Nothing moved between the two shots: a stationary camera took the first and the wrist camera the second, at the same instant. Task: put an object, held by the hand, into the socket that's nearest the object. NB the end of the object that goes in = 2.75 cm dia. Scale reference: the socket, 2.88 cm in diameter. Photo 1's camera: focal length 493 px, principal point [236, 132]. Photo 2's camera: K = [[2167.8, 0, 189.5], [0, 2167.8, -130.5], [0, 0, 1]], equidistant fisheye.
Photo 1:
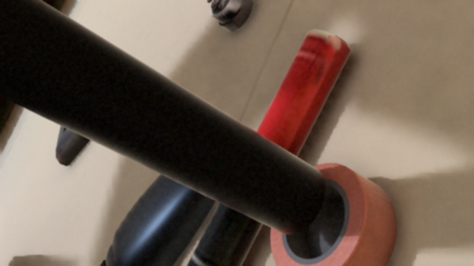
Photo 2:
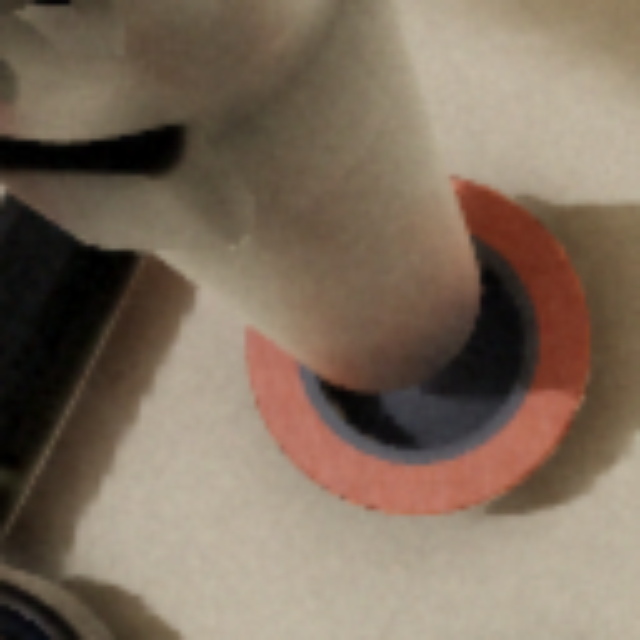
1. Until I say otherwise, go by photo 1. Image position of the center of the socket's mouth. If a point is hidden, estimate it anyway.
[313, 220]
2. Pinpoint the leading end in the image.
[298, 200]
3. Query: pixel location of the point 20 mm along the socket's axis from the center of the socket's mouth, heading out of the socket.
[275, 202]
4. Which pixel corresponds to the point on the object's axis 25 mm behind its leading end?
[250, 173]
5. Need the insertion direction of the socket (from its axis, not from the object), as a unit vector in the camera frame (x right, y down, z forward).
[0.75, 0.41, 0.52]
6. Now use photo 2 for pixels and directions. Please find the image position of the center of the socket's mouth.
[416, 343]
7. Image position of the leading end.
[377, 290]
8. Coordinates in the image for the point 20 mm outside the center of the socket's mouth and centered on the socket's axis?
[405, 333]
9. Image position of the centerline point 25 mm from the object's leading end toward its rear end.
[359, 265]
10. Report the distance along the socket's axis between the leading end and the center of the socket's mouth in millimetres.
5 mm
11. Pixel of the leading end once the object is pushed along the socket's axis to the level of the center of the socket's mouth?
[380, 293]
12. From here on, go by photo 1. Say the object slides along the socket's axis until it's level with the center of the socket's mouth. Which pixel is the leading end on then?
[306, 204]
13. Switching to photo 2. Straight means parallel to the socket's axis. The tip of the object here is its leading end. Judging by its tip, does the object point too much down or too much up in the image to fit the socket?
down
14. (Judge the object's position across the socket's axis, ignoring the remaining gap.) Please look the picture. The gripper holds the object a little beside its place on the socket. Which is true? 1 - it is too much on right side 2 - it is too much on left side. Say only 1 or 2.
2
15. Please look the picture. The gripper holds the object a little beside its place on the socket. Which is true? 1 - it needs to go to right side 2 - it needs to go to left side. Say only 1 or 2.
1
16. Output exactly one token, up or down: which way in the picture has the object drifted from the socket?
up
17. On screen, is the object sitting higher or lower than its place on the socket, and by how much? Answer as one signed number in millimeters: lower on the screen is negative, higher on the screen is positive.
+7 mm
